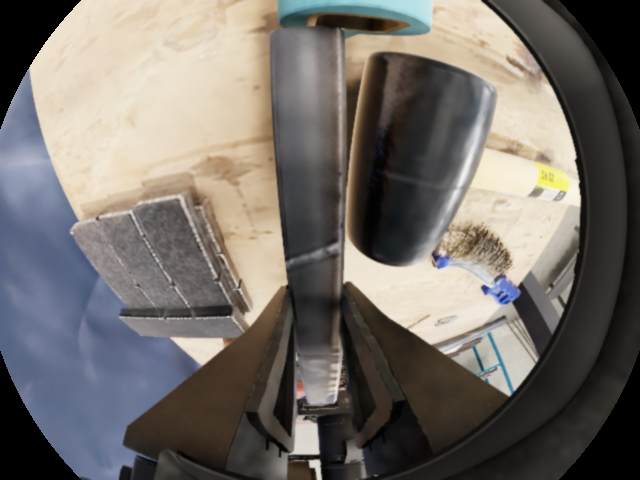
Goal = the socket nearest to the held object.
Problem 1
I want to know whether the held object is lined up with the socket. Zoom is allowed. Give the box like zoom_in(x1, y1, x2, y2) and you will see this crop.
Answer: zoom_in(140, 0, 440, 300)
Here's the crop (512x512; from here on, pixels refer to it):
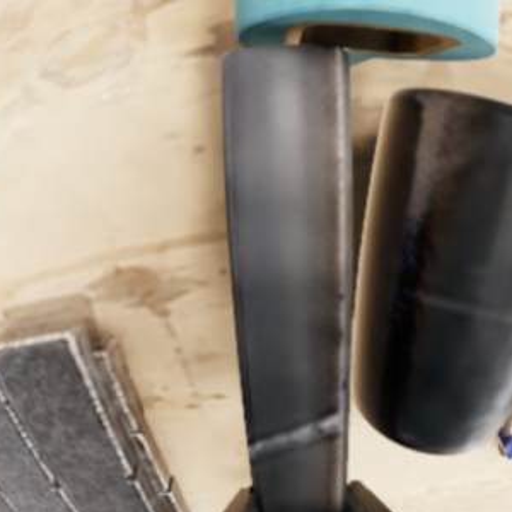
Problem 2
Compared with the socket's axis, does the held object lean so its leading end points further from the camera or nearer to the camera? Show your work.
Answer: If it were straight, the held object would be seen about 81° from end-on
It's seen about 70° from end-on
Its back end leans 81 - 70 = 11° nearer to the camera, so its leading end points further from the camera
Answer: further
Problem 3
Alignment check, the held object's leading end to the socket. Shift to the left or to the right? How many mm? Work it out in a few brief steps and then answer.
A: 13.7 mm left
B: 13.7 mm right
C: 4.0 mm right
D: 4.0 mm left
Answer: Leading end at (285, 60), socket at (366, 40)
Gap along the axis ≈ 4.9 mm
Pushed straight in, it lands at (284, 34)
Its miss has a component of 82.2 px to the left
Scale that way ≈ 5.99 px/mm
Offset = 82.2 / 5.99 = 13.7 mm
Answer: B
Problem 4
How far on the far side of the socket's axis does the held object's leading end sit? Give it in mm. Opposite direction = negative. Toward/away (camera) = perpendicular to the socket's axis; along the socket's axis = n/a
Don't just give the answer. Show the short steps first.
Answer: Leading end at (285, 60), socket at (366, 40)
Gap along the axis ≈ 4.9 mm
Pushed straight in, it lands at (284, 34)
Its miss has a component of 4.3 px nearer to the camera
Scale that way ≈ 1.09 px/mm
Offset = 4.3 / 1.09 = 3.9 mm
Answer: -3.9
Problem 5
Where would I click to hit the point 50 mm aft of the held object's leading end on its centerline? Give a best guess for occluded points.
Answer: (294, 332)
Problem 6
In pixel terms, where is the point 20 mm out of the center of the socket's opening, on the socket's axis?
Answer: (364, 141)
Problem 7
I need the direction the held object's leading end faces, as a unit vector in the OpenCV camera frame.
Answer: [-0.02, -0.86, -0.50]
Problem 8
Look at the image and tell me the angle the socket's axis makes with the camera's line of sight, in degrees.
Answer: 78°
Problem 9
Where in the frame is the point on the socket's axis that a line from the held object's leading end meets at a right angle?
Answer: (366, 64)
